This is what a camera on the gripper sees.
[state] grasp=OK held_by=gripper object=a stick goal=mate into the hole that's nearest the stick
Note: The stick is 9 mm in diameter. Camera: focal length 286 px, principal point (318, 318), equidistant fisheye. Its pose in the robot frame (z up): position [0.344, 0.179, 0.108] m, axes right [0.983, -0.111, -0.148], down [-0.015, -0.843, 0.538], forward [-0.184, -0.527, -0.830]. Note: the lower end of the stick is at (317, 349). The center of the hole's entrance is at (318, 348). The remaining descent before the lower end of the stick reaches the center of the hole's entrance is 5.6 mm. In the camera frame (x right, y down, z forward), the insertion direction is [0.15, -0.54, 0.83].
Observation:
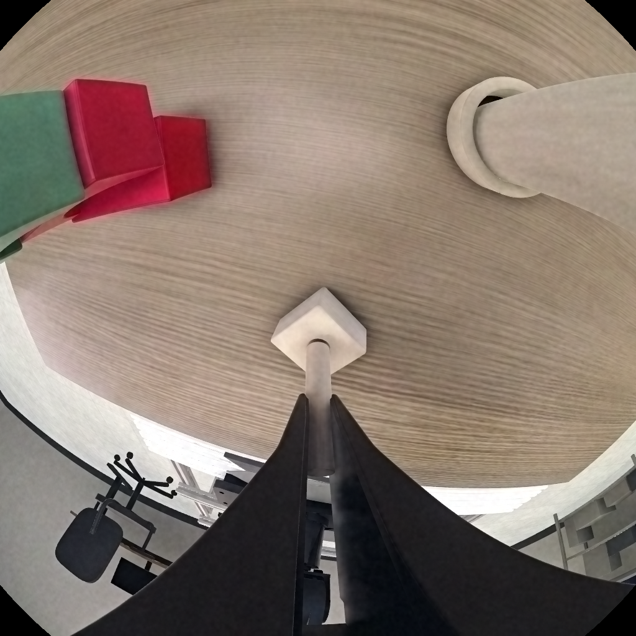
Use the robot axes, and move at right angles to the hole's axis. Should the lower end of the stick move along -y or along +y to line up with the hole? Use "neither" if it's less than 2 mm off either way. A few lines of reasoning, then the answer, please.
Move right ≈ 0.3 mm, along [0.96, -0.29, 0.00]
Move to the far side ≈ 4.4 mm, along [-0.29, -0.96, 0.00]
y: 0.3 × -0.29 + 4.4 × -0.96 = -4.3 mm
Answer: -y
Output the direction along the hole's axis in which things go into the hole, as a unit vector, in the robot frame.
[0.00, 0.00, -1.00]
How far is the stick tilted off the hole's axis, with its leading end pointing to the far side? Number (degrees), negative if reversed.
-8
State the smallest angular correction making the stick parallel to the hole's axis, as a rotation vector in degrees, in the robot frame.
[-11, -8, 0]
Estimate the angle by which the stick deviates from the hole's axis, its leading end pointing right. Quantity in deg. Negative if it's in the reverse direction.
-11
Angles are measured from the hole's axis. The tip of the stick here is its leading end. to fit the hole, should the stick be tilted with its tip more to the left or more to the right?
right
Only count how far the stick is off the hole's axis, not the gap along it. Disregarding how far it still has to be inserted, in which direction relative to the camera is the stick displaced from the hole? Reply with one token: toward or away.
toward
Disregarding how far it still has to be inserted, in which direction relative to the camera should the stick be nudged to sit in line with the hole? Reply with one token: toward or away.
away
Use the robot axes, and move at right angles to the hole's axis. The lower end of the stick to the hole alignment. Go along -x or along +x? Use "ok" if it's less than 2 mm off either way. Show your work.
Move right ≈ 0.3 mm, along [0.96, -0.29, 0.00]
Move to the far side ≈ 4.4 mm, along [-0.29, -0.96, 0.00]
x: 0.3 × 0.96 + 4.4 × -0.29 = -1.0 mm
Answer: ok
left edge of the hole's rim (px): (307, 346)
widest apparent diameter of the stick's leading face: 23 px
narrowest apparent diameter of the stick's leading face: 15 px
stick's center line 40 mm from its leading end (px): (319, 446)
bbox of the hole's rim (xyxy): [307, 339, 330, 357]
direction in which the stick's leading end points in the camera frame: [-0.01, -0.68, 0.73]
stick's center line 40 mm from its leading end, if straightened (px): (297, 434)
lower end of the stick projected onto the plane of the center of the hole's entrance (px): (319, 340)
